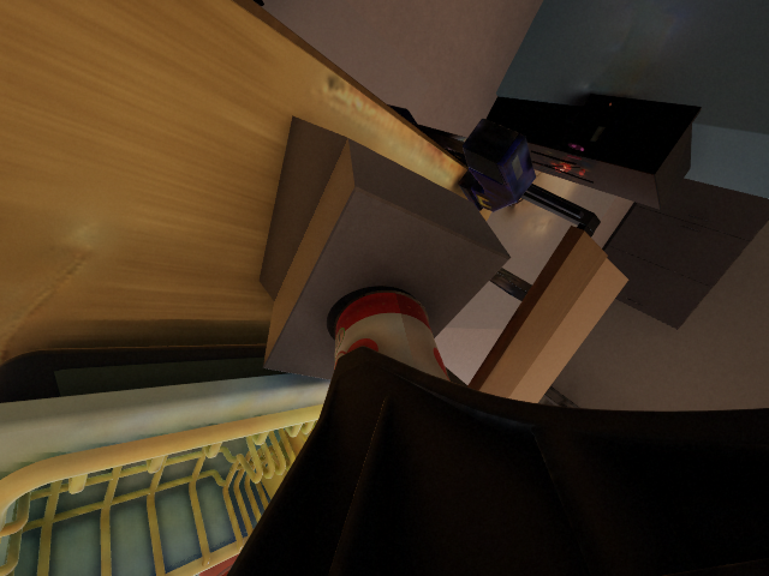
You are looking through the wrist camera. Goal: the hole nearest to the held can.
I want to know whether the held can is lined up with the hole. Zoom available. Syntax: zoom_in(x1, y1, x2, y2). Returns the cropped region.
zoom_in(260, 230, 450, 420)
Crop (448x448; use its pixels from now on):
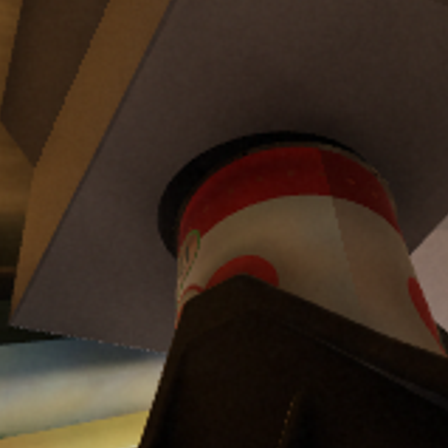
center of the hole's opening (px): [271, 216]
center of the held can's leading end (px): [287, 235]
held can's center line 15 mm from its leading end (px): [296, 286]
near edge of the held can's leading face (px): [273, 142]
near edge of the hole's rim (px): [258, 133]
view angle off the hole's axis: 49°
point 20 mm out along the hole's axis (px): [283, 294]
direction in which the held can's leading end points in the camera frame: [-0.12, -0.54, 0.83]
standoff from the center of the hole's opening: 5.2 mm
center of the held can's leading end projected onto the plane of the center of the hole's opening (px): [284, 216]

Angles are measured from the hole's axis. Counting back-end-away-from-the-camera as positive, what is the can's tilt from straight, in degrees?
-9 degrees

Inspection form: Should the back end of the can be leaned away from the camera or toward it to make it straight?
The back end should be leaned 9° away from the camera.

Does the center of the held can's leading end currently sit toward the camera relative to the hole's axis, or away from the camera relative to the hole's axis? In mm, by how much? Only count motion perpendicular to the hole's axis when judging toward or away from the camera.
away, 0.5 mm
